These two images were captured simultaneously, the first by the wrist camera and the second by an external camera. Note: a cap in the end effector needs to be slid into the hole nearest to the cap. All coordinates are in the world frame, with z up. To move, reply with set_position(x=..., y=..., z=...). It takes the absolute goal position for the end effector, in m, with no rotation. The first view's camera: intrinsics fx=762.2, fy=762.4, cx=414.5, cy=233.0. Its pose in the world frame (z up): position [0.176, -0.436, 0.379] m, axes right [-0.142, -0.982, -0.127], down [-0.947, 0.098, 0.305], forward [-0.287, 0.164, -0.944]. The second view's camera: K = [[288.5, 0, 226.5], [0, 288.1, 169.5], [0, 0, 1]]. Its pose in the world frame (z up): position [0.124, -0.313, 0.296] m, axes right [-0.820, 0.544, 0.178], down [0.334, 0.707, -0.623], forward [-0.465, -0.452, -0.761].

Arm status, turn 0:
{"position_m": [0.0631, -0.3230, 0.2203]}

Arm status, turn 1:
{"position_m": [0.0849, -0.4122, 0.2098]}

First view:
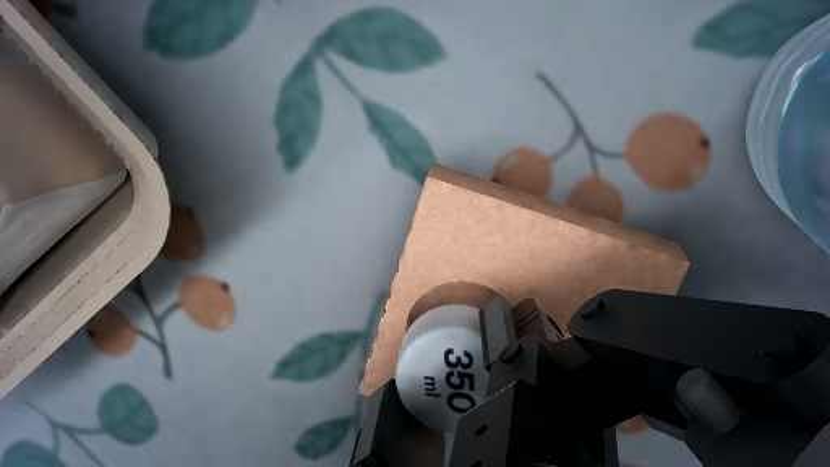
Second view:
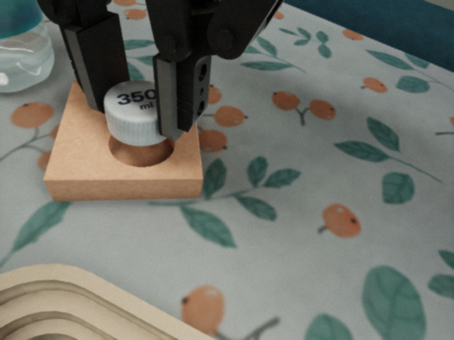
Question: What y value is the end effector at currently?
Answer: -0.4122
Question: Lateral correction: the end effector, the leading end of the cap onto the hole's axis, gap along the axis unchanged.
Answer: set_position(x=0.0849, y=-0.4128, z=0.2098)
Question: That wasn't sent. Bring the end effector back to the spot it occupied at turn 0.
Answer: set_position(x=0.0631, y=-0.3230, z=0.2203)
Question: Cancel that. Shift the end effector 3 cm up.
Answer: set_position(x=0.0849, y=-0.4122, z=0.2398)
